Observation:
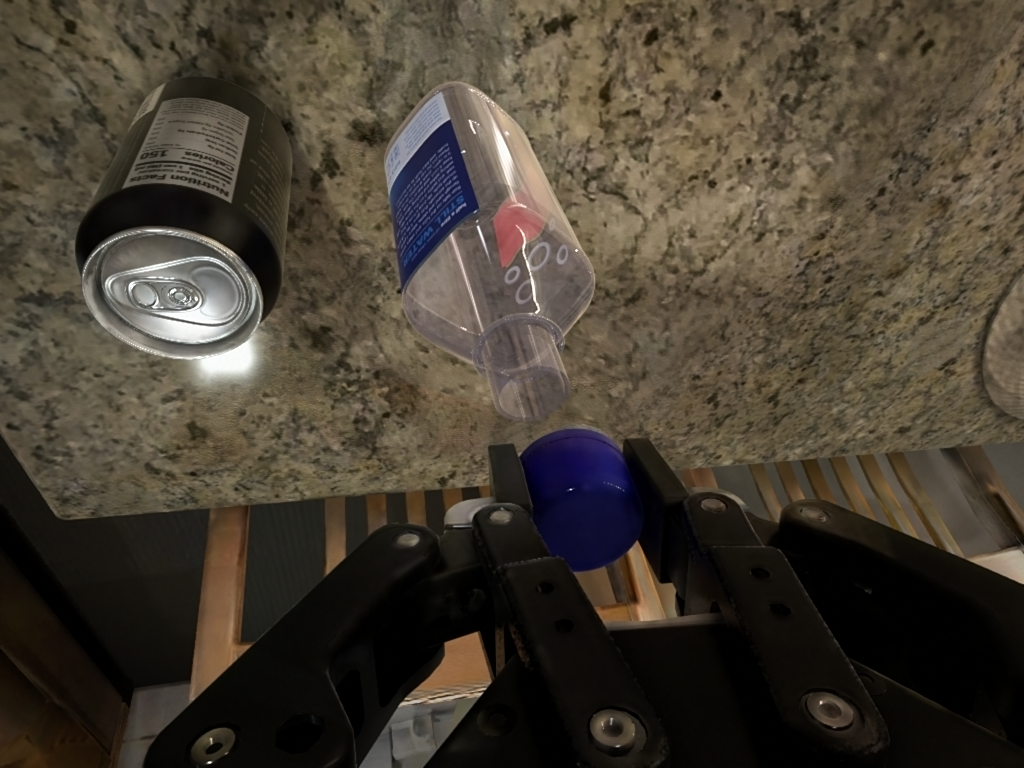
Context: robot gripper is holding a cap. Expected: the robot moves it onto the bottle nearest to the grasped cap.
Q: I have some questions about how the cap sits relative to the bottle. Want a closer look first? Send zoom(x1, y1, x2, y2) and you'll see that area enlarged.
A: zoom(350, 220, 730, 600)
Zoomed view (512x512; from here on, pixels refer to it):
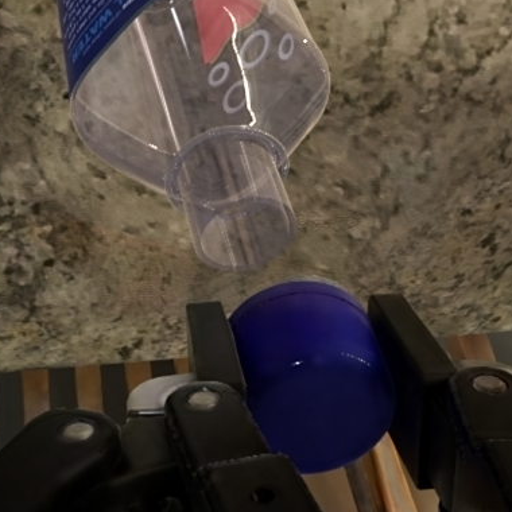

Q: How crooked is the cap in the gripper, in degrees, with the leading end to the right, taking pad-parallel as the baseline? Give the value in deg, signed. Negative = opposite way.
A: 0

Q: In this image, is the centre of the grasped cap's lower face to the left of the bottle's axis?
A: no

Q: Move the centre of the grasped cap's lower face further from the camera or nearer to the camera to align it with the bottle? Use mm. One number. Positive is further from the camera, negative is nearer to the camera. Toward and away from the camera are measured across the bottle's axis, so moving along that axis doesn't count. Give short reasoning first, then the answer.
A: Leading end at (294, 344), bottle at (245, 235)
Gap along the axis ≈ 37.8 mm
Pushed straight on, it lands at (252, 213)
Its miss has a component of 19.3 px nearer to the camera
Scale that way ≈ 2.85 px/mm
Offset = 19.3 / 2.85 = 6.8 mm
Answer: +6.8

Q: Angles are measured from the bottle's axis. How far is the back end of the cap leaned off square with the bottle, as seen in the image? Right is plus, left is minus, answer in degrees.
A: -2°

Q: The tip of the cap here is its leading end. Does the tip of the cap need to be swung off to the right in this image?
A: No.

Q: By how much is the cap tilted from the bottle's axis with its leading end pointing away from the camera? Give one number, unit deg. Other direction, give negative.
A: +16

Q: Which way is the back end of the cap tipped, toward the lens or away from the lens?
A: Toward the lens
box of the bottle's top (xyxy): [193, 197, 296, 271]
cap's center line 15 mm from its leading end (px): (309, 394)
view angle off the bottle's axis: 48°
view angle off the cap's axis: 40°
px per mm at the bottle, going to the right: 4.2
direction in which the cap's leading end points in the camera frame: [-0.10, -0.50, 0.86]
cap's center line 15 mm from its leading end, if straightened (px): (315, 407)
